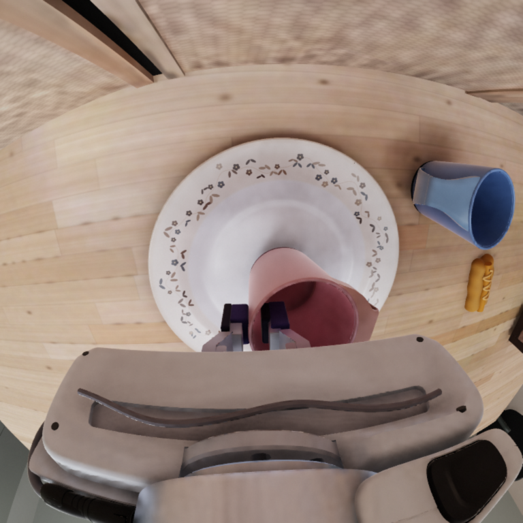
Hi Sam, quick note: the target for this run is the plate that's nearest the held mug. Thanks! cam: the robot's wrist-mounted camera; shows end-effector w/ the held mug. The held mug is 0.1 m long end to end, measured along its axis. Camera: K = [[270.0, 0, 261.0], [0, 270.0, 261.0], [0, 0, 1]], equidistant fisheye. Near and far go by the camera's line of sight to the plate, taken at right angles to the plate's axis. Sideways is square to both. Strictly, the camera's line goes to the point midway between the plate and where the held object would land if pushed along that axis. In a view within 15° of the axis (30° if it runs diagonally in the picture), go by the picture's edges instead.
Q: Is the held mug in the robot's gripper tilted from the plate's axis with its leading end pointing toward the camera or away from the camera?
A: away

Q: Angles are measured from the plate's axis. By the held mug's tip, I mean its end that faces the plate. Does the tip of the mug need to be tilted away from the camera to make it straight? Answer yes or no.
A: no

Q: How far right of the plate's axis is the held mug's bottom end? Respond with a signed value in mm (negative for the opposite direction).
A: -0.6

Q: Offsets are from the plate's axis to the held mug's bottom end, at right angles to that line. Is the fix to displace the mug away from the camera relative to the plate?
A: Yes

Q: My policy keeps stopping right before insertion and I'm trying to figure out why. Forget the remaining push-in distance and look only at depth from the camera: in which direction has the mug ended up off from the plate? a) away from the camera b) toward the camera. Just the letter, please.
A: b

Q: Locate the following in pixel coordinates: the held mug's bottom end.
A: [282, 279]

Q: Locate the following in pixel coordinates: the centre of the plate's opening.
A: [282, 278]

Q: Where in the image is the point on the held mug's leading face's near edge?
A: [270, 249]

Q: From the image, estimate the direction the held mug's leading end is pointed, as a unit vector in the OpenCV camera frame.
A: [-0.08, -0.28, 0.96]

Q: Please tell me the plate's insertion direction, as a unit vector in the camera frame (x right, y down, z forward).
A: [-0.11, -0.40, 0.91]

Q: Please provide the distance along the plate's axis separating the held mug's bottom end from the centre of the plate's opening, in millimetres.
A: 6.4 mm

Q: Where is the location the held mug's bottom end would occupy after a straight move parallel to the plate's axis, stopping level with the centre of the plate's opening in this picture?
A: [281, 276]
